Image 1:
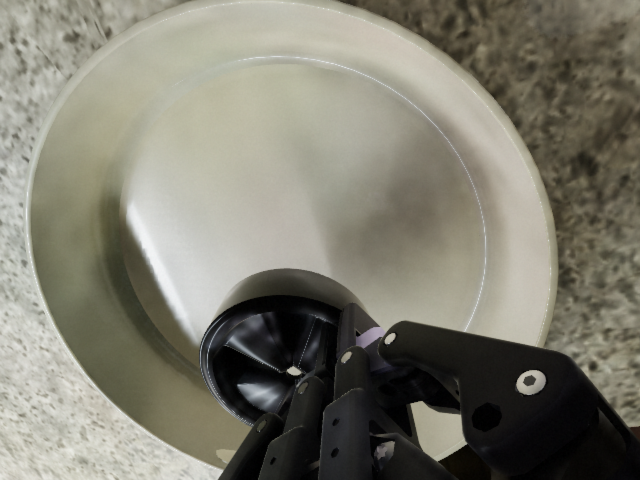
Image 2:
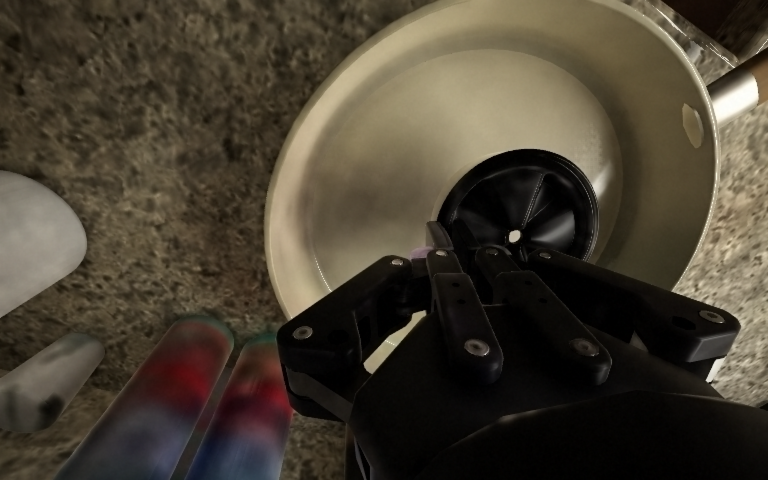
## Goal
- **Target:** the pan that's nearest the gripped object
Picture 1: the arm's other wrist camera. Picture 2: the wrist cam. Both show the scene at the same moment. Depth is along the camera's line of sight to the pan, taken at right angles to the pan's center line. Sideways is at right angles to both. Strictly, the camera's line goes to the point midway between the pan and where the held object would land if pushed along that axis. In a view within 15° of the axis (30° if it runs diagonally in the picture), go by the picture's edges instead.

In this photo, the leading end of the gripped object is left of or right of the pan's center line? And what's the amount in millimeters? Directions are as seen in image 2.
right, 16.4 mm
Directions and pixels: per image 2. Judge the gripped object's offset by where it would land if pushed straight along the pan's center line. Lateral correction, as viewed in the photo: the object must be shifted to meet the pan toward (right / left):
Left
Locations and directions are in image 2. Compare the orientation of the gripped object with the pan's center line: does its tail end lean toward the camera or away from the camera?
toward
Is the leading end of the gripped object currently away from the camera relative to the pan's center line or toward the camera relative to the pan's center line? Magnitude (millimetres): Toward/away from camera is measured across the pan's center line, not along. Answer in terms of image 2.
toward, 17.4 mm
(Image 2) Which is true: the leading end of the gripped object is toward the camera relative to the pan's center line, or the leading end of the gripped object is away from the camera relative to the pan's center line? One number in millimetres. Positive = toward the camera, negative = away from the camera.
+17.4
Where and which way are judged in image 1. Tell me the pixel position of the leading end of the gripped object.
x=295, y=337
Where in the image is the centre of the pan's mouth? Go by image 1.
x=268, y=302
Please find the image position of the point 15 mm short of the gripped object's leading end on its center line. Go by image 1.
x=291, y=355
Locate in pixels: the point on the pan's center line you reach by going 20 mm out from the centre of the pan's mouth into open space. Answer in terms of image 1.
x=257, y=323
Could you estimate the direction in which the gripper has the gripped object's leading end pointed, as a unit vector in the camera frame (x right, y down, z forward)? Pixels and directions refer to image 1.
[0.07, -0.39, 0.92]
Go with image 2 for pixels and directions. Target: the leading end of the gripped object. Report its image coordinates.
x=499, y=225
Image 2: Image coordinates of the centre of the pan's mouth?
x=491, y=257
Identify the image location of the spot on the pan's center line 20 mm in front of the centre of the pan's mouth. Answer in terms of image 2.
x=503, y=273
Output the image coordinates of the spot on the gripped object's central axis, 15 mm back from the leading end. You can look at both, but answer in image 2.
x=509, y=234
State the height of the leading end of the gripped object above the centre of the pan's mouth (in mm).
3.5 mm
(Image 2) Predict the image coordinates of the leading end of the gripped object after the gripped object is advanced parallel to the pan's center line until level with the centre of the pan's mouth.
x=497, y=223
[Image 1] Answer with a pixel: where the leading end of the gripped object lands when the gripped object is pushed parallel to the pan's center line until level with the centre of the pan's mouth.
x=296, y=333
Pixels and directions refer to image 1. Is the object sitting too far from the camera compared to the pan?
Yes
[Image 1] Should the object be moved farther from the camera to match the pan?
No
